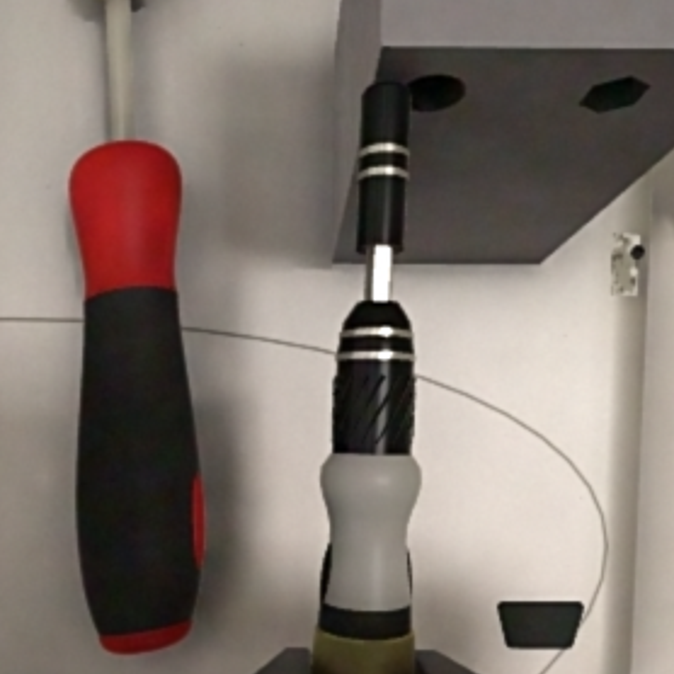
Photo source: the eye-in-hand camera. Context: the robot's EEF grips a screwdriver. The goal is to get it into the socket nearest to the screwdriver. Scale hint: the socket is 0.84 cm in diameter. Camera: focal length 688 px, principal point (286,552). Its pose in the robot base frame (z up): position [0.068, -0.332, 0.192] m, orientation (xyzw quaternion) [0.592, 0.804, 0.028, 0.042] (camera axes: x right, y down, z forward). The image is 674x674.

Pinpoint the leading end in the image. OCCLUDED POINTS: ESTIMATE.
(386,92)
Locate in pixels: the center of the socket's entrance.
(432,94)
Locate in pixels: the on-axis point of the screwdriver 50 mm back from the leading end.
(370,474)
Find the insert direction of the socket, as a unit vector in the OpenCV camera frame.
[0.00, -1.00, -0.09]
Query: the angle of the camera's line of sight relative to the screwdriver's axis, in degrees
66°
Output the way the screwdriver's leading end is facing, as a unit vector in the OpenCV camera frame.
[0.02, -0.98, -0.17]
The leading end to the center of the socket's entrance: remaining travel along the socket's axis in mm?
1.6 mm
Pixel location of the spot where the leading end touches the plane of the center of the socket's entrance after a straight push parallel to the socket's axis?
(386,79)
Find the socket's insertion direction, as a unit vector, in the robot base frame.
[-0.96, -0.29, 0.00]
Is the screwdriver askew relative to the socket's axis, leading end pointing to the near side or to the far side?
Near side
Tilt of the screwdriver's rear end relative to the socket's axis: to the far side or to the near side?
Far side
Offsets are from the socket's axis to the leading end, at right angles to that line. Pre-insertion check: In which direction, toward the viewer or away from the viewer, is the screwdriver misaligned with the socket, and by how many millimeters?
Toward the viewer, 4.3 mm
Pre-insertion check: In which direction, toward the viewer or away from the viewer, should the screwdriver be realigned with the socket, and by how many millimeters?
Away from the viewer, 4.3 mm
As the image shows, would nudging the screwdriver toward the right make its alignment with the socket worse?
No
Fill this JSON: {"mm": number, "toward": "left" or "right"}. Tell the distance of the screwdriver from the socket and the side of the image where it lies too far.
{"mm": 6.0, "toward": "left"}
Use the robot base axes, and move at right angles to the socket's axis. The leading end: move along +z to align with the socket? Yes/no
No
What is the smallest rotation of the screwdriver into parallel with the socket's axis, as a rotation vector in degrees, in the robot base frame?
[1, -4, 1]
